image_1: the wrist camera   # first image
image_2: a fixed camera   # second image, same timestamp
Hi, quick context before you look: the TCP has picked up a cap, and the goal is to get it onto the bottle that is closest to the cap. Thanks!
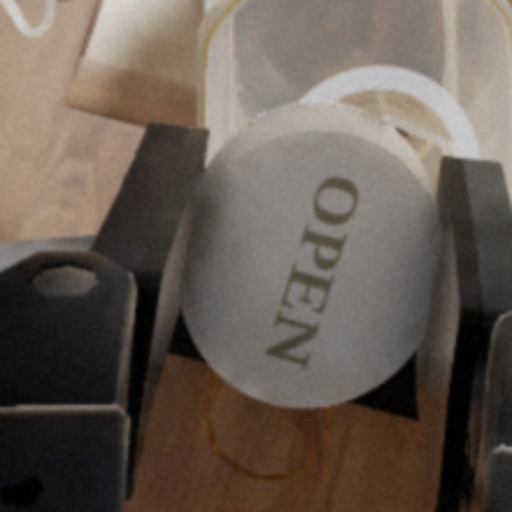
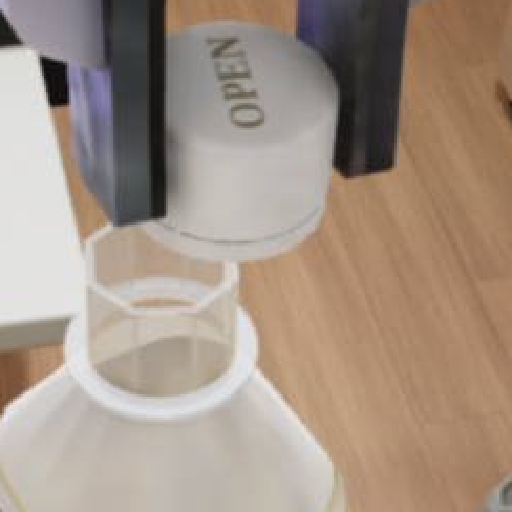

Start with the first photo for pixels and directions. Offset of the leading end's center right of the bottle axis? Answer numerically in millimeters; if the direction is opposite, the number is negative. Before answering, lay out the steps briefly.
Leading end at [313, 225], bottle at [384, 210]
Gap along the axis ≈ 11.5 mm
Pushed straight on, it lands at [311, 200]
Its miss has a component of 70.6 px left
Scale that way ≈ 7.39 px/mm
Offset = 70.6 / 7.39 = 9.6 mm
Answer: -9.6

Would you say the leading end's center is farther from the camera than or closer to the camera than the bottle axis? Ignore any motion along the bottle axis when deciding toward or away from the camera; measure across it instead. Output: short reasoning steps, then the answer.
The first photo: leading end at [313, 225], bottle at [384, 210]
The second photo: leading end at [224, 190], bottle at [161, 259]
Let g be the gap along the axis, d the offset away from the first photo's camera, and s the offset to the right in the first photo
s ≈ -9.6 mm
In the first photo it looks -0.9 mm out along the axis: 0.28 g + 0.95 d + 0.09 s = -0.9
In the second photo it looks 10.4 mm out along the axis: 0.73 g + 0.55 d - 0.41 s = 10.4
Solving: g = 11.4 mm, d = -3.4 mm
Answer: closer

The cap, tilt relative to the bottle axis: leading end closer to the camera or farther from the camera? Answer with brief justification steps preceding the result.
If it were straight, the cap would be seen about 16° from end-on
It's seen about 13° from end-on
Its rear end leans 16 - 13 = 3° closer to the camera, so its leading end points farther from the camera
Answer: farther
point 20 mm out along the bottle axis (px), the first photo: [397, 258]
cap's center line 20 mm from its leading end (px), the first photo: [312, 269]
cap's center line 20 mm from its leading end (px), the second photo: [235, 86]
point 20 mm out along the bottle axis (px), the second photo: [160, 159]
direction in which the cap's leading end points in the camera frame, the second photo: [-0.06, 0.60, 0.79]
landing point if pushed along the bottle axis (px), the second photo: [222, 246]

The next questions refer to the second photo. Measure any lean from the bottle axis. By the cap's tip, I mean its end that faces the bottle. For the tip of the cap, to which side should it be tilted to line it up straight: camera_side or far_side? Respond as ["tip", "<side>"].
["tip", "camera_side"]

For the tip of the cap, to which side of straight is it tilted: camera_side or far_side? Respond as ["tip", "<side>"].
["tip", "far_side"]
